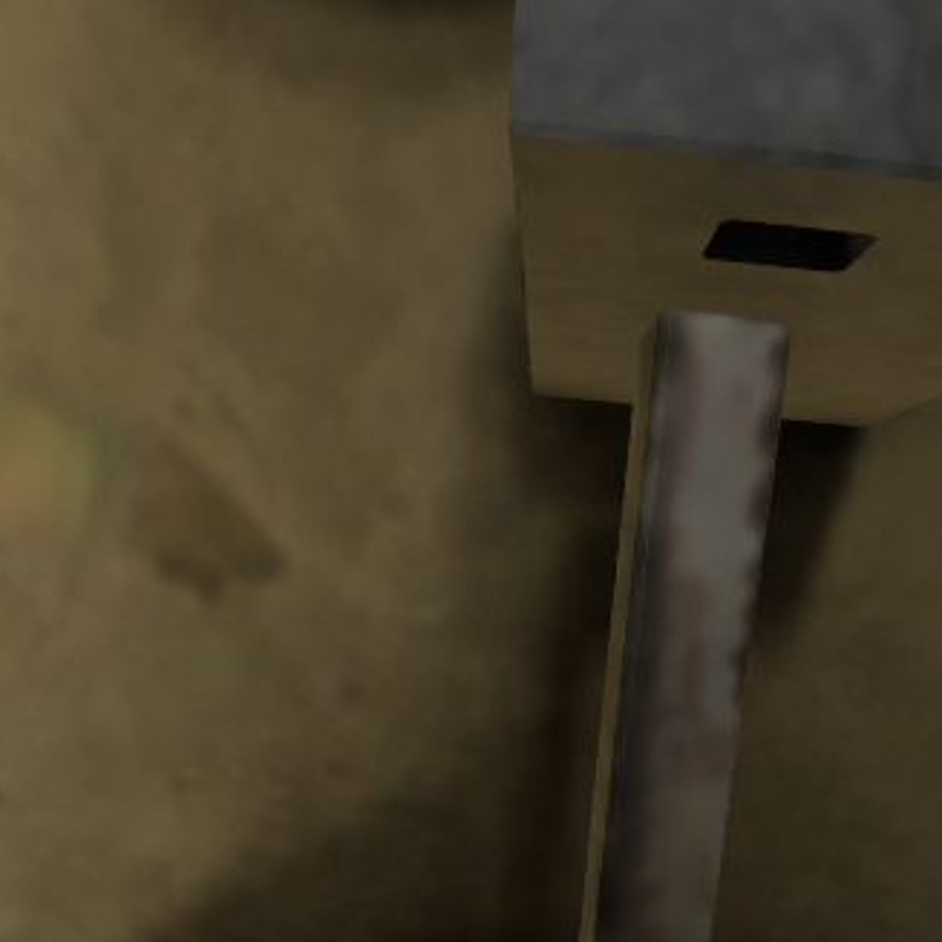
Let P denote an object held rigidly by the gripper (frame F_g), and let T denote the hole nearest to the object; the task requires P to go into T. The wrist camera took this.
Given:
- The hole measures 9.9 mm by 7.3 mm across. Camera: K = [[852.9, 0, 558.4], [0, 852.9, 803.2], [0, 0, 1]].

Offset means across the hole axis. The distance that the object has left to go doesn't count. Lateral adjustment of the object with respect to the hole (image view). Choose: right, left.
Right

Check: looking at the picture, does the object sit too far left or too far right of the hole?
Too far left

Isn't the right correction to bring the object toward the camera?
No

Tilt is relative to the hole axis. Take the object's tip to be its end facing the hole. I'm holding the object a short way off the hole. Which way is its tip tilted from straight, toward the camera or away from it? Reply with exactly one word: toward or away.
away

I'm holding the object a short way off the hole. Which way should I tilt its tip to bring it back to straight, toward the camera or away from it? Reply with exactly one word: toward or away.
toward

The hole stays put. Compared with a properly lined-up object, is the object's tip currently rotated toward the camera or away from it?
The tip is rotated 3° away from the camera.
